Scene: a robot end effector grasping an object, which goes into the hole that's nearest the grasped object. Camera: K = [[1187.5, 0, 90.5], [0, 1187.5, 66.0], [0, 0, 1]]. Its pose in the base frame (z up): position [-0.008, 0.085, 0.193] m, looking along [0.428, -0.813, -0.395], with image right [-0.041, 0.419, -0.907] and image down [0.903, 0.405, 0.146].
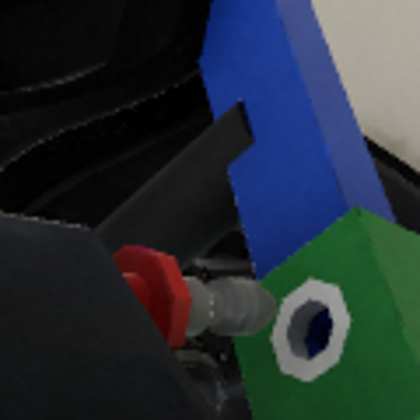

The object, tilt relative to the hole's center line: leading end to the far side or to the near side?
far side
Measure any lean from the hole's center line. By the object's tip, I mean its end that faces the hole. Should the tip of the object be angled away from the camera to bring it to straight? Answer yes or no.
no
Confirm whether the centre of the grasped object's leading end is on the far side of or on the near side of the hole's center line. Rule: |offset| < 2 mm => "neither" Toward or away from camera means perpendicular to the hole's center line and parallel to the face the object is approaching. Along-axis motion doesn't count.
neither
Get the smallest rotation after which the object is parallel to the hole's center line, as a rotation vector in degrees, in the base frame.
[12, -8, 7]
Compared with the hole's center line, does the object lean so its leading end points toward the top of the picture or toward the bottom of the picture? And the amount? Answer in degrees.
up, 12.6°
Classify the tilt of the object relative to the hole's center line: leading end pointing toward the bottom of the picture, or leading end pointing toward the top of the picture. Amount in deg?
up, 12.6°
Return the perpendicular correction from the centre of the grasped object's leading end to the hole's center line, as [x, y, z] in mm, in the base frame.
[0.5, 0.4, 0.3]
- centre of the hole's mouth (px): (310, 329)
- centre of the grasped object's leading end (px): (266, 306)
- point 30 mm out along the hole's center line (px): (105, 252)
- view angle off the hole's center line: 44.6°
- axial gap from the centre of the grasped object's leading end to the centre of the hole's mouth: 7.2 mm
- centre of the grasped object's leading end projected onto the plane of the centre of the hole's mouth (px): (311, 324)
